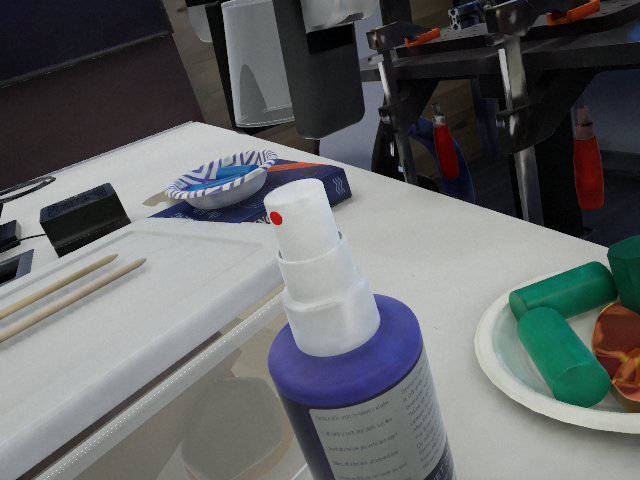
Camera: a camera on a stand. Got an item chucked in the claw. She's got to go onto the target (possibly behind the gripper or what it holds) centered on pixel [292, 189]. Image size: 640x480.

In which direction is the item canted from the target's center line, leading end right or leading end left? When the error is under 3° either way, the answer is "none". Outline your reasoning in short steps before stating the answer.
Leading end at (279, 115)
30 mm back along its center line: (256, 3)
If it were straight, that would be at (244, 6)
The difference has a component of 12.5 px right
At about 3.74 px/mm, that's 12.5 / 3.74 = 3.3 mm
Its rear end leans asin(3.3 / 30) = 6° that way, so its leading end points left
=> left
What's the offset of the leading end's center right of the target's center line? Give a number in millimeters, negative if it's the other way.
3.3
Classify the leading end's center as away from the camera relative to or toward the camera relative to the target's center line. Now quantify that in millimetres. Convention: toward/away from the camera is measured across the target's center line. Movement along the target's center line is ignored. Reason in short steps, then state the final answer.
Leading end at (279, 115), target at (292, 189)
Gap along the axis ≈ 18.7 mm
Pushed straight on, it lands at (299, 175)
Its miss has a component of 11.9 px away from the camera
Scale that way ≈ 0.96 px/mm
Offset = 11.9 / 0.96 = 12.4 mm
=> 12.4 mm away
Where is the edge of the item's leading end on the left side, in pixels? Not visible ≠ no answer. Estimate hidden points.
(235, 124)
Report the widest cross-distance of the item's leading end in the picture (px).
89
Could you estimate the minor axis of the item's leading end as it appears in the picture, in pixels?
15
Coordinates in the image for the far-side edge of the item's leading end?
(277, 109)
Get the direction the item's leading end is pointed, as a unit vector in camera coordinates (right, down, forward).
[0.17, 0.90, 0.40]
